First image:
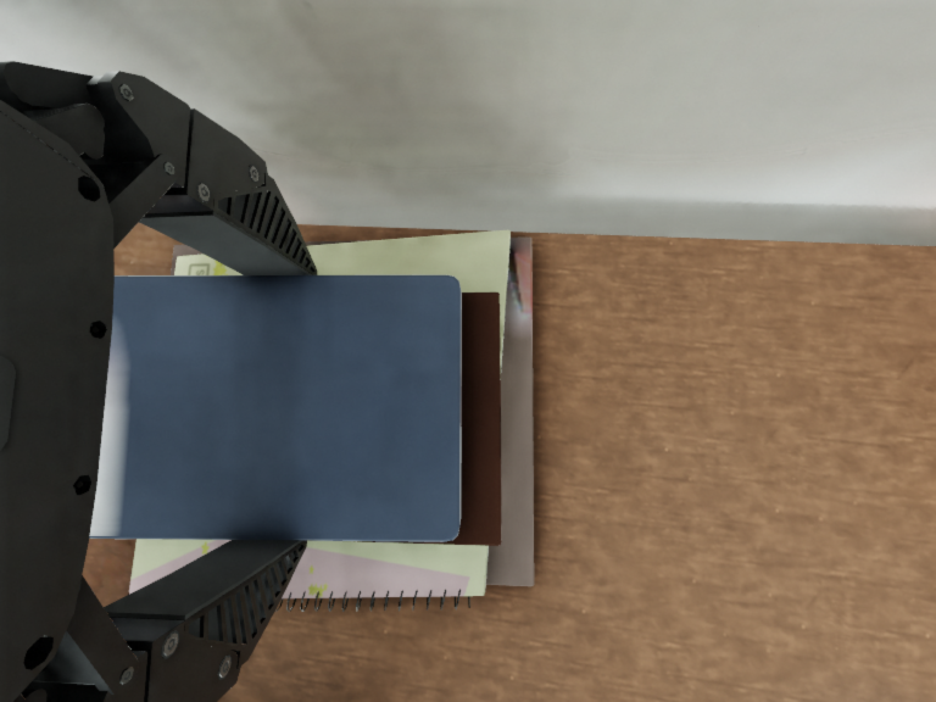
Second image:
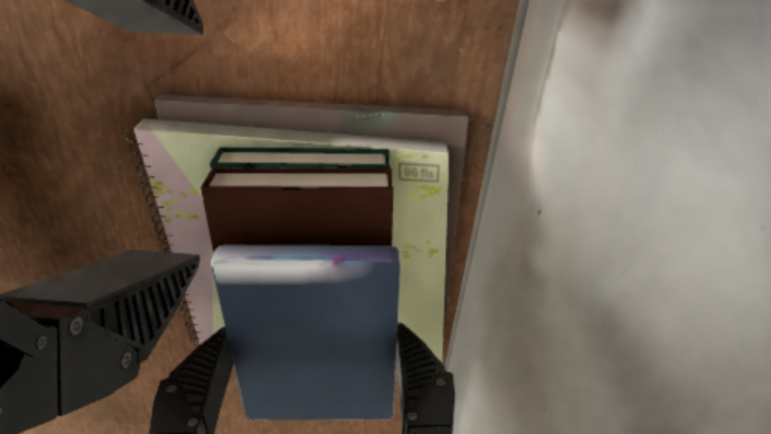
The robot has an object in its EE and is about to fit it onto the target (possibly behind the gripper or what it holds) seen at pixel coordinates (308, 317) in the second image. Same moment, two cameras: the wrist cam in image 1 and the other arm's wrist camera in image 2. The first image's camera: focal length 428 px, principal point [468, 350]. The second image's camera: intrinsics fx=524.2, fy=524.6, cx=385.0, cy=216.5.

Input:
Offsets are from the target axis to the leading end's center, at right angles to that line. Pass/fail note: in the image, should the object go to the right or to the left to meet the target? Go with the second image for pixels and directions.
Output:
To the left

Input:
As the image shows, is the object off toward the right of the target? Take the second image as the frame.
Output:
Yes

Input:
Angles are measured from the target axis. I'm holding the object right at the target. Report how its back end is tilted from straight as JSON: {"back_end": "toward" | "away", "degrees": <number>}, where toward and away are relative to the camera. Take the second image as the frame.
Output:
{"back_end": "away", "degrees": 4}

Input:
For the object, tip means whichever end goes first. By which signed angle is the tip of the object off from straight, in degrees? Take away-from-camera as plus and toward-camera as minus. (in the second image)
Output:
-4°

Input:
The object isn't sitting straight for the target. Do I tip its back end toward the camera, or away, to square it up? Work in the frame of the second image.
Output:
Toward

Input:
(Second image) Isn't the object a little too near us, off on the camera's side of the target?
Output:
No
